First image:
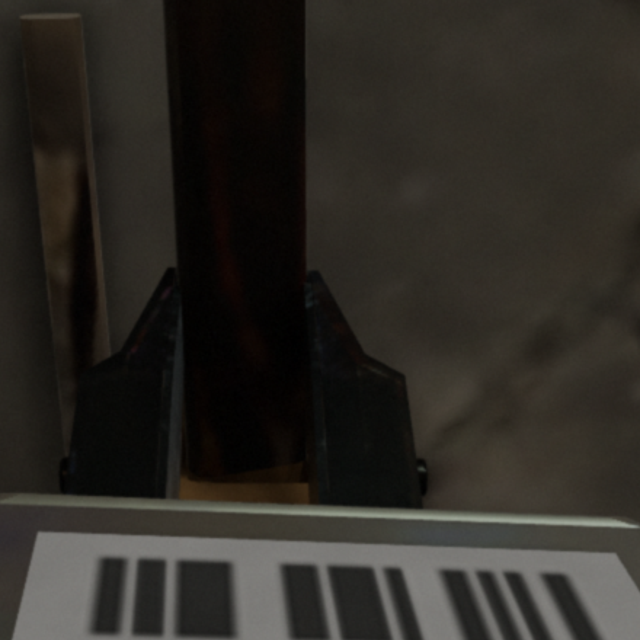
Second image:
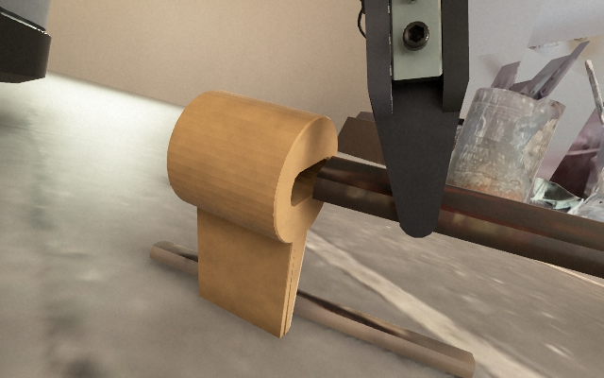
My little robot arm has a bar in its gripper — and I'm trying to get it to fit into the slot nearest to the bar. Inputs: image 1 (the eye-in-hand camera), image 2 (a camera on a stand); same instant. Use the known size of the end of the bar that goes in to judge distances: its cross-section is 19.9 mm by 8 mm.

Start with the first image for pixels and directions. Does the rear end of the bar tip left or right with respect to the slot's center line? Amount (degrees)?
Left, 10 degrees
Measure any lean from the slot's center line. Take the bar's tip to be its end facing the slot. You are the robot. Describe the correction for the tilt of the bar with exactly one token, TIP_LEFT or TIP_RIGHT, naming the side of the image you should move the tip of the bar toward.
TIP_LEFT
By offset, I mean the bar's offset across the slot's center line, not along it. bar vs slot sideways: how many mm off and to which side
1 mm, left
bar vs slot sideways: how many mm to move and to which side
1 mm, right
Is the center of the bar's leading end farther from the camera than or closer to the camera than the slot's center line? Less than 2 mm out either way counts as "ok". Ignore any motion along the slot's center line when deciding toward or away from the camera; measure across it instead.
Closer
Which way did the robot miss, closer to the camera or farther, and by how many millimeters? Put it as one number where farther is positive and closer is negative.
-2 mm
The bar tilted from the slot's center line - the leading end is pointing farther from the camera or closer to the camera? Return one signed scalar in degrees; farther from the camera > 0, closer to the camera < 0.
3
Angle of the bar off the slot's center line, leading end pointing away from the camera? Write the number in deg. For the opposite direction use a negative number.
3
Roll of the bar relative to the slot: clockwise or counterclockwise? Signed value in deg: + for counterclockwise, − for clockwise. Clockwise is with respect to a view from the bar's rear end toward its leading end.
1
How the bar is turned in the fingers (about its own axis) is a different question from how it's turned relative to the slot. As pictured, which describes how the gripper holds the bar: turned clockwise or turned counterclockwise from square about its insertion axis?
It's held turned counterclockwise from square.
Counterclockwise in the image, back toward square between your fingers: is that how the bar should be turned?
No
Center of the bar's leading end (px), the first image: (247, 459)
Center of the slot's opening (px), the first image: (254, 468)
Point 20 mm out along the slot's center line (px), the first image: (273, 358)
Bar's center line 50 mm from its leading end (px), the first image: (240, 157)
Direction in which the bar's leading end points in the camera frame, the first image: [0.02, 0.88, 0.47]
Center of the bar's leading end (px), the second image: (323, 176)
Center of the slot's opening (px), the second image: (310, 181)
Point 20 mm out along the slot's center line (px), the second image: (378, 203)
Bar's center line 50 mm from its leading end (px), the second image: (512, 225)
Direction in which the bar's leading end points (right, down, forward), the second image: [-0.94, -0.25, 0.22]
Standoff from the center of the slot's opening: 3 mm
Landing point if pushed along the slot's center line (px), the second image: (314, 173)
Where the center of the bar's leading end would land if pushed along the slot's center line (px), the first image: (245, 474)
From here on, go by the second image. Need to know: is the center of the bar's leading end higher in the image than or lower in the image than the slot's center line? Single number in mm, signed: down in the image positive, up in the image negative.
-3
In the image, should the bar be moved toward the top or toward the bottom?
Bottom
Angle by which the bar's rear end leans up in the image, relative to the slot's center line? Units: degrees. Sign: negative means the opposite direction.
3
